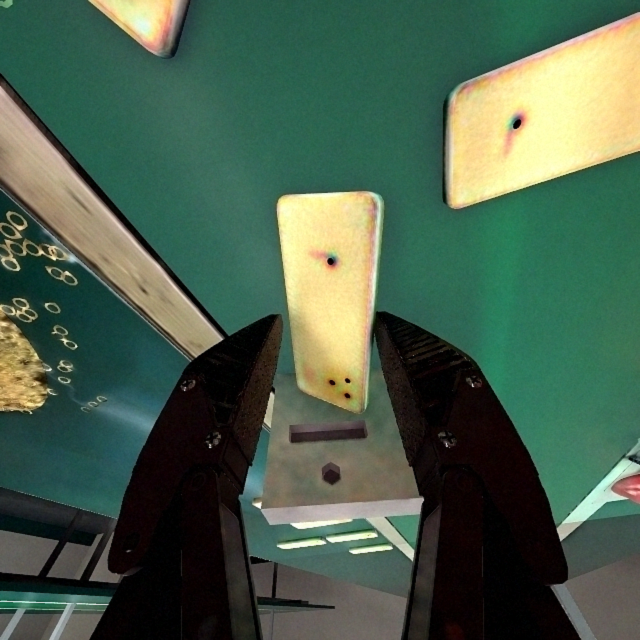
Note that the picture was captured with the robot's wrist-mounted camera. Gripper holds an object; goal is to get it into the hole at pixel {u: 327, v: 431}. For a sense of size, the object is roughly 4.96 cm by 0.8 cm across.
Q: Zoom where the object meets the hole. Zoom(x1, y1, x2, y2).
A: zoom(150, 120, 510, 480)
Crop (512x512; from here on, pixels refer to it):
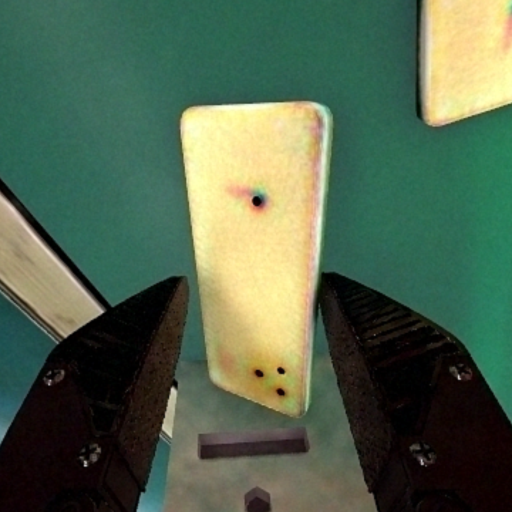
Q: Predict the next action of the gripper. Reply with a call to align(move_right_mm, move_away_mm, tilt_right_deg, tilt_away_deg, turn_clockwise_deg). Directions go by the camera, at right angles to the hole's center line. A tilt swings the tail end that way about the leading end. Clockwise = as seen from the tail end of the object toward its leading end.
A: align(-2.4, -10.0, 0, -9, -32)
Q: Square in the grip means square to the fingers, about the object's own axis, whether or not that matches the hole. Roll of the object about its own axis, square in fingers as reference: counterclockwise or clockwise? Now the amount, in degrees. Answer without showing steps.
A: Clockwise, 28 degrees
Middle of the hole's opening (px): [253, 442]
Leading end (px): [257, 396]
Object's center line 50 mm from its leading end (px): [254, 307]
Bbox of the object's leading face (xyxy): [212, 376, 305, 421]
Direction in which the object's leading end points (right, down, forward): [0.04, 0.88, 0.48]
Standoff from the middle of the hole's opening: 23.6 mm
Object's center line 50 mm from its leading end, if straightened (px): [256, 320]
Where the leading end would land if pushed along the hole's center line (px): [257, 423]
